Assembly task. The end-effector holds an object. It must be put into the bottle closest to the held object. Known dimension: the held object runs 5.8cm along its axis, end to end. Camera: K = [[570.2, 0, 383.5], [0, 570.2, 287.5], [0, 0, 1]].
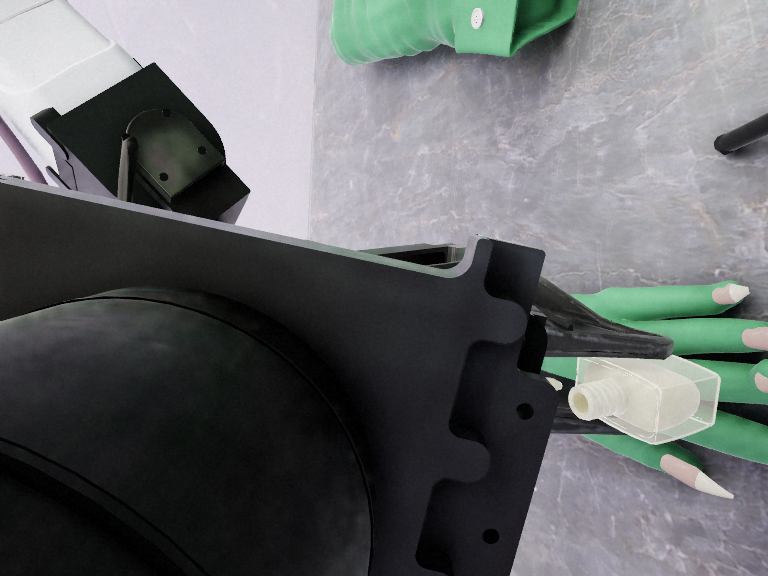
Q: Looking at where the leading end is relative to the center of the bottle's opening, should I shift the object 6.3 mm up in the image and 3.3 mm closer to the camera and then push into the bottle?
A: No. That move goes the wrong way. Swing the object's tail end 13° down in the image and 2° closer to the camera, pivoting on its leading end. Shift the object 6.3 mm down in the image and 3.3 mm closer to the camera. Then guide it straight in.

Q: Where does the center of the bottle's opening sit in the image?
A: (579, 402)

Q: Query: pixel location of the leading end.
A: (560, 385)

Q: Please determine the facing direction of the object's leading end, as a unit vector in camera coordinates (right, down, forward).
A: [0.93, 0.17, 0.32]

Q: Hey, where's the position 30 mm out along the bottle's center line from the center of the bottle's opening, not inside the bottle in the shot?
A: (503, 415)

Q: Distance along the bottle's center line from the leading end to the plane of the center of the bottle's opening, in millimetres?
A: 3.4 mm

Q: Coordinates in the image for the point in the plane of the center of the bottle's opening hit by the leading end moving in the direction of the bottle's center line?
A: (568, 384)
